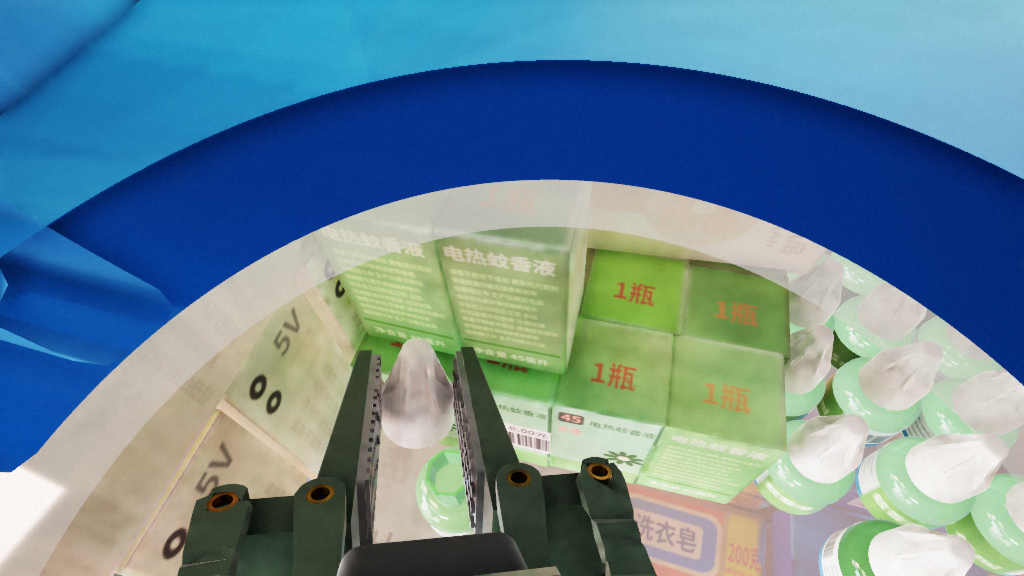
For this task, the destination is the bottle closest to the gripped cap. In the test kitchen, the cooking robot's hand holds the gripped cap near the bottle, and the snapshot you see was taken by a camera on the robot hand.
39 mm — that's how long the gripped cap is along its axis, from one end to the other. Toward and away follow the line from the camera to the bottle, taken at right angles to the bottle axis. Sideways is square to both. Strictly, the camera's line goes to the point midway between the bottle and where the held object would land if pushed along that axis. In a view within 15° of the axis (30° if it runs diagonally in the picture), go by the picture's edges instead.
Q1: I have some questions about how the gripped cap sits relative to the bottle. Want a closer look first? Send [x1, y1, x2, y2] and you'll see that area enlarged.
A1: [290, 260, 560, 530]
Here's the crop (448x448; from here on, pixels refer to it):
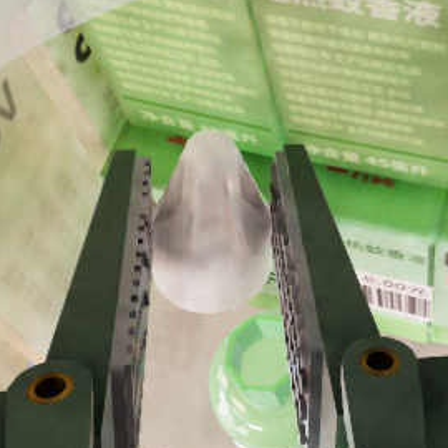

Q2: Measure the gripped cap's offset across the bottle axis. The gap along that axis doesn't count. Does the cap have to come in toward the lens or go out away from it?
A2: in

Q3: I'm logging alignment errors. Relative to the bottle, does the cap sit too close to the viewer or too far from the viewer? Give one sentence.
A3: It sits too far from the viewer.

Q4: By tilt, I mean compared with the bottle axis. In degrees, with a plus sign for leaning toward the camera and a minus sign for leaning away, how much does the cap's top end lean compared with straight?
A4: -9.5°

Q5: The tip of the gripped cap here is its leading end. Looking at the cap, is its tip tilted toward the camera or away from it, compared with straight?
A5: toward

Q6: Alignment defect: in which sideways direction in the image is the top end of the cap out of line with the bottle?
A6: Right
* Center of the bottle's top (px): (264, 352)
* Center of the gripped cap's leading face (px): (212, 262)
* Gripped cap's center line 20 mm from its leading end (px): (211, 206)
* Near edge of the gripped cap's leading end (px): (238, 307)
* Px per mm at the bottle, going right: 3.8
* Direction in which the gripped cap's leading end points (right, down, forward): [-0.10, 0.76, 0.64]
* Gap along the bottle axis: 50 mm
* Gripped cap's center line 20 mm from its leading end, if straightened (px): (194, 228)
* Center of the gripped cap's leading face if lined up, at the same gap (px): (232, 289)
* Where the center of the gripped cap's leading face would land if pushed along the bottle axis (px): (247, 329)
